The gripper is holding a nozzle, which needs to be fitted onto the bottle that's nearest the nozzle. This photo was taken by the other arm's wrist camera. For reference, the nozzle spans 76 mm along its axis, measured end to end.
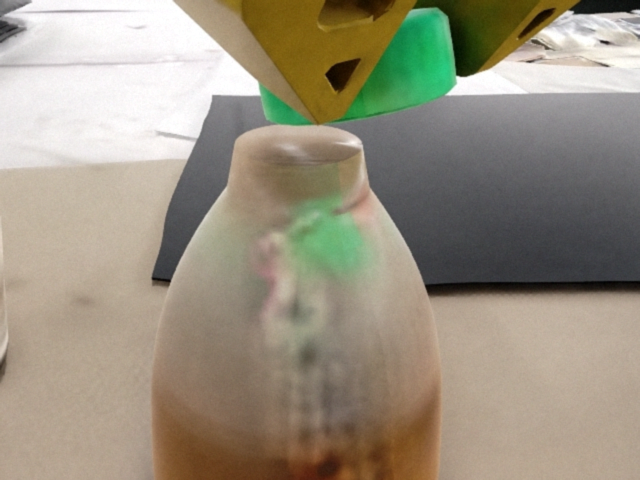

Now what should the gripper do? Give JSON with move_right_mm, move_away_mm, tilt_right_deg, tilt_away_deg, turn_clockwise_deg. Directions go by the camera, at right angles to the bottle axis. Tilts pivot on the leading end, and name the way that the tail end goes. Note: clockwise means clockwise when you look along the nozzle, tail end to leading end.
{"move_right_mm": -10.6, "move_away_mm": 10.2, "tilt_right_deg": 12, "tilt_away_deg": -6, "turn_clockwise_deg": 0}
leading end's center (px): (359, 102)
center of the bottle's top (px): (298, 142)
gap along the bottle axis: 10.9 mm
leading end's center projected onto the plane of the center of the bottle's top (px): (356, 163)
